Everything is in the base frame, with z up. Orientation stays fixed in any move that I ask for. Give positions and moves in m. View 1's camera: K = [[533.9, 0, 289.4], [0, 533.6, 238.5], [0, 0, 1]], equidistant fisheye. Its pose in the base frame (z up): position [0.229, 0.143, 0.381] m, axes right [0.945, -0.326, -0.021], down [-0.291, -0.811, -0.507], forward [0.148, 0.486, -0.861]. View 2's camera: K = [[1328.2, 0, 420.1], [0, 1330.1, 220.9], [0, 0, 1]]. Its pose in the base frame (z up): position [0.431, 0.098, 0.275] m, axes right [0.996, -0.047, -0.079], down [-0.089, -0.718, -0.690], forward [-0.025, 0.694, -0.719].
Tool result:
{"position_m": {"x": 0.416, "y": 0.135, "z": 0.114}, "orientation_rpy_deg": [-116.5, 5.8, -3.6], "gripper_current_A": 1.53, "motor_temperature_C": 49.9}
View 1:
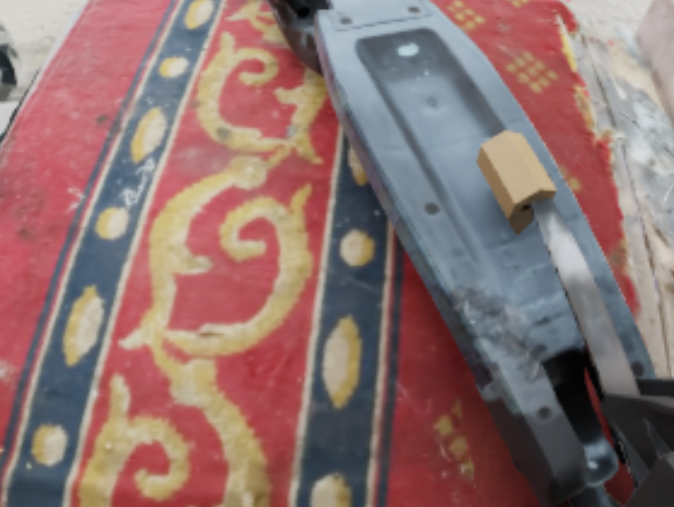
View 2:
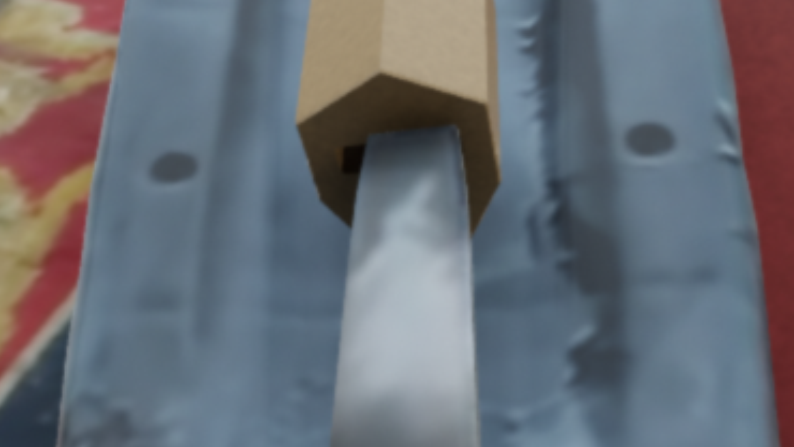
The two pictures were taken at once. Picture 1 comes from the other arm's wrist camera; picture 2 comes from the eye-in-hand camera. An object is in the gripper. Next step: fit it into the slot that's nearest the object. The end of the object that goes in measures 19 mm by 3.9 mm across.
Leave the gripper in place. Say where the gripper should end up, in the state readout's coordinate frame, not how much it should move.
{"x": 0.416, "y": 0.135, "z": 0.114}
